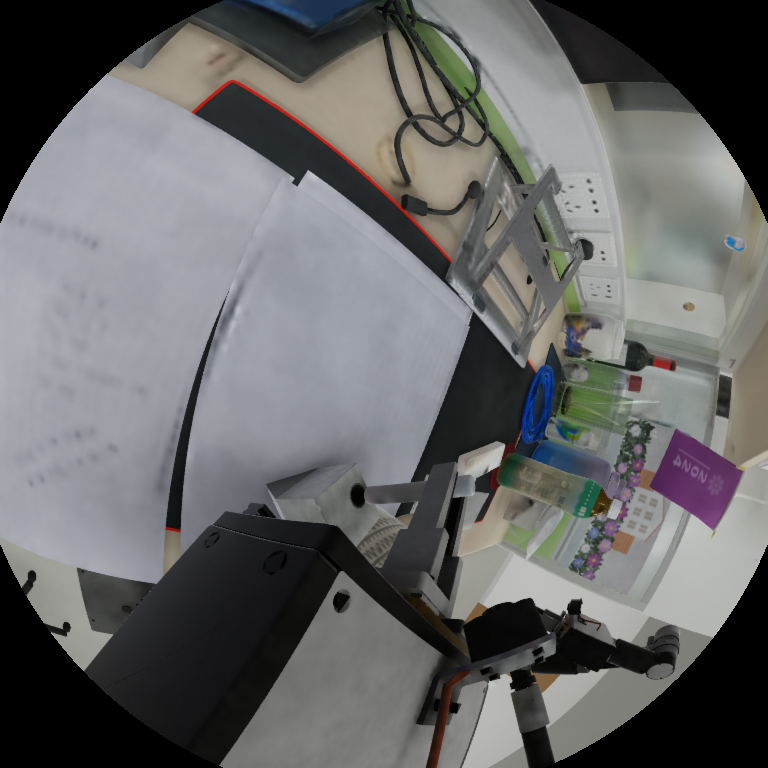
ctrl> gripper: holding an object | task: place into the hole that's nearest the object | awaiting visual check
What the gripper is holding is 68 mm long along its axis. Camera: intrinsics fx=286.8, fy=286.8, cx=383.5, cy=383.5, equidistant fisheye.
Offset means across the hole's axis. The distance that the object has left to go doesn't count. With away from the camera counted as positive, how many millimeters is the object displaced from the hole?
4 mm

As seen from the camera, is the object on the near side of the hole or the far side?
far

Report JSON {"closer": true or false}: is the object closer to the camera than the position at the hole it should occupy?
{"closer": false}
